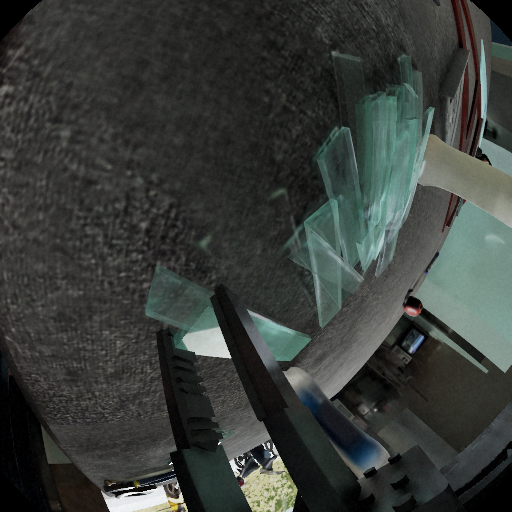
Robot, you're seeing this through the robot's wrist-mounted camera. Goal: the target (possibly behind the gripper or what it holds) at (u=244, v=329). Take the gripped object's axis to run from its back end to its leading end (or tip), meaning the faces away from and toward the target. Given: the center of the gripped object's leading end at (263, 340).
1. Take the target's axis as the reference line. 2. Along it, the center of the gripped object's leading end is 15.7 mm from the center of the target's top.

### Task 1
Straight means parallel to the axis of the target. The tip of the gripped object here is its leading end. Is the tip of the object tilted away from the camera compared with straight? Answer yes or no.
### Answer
no
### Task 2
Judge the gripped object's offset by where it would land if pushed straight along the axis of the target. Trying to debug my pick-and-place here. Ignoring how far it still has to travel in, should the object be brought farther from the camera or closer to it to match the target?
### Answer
Farther
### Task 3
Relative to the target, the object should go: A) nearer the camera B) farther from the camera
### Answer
B
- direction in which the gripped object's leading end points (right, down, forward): [-0.58, -0.53, 0.62]
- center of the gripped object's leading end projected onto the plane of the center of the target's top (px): (248, 322)
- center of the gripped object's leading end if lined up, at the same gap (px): (259, 348)
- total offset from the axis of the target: 6.3 mm
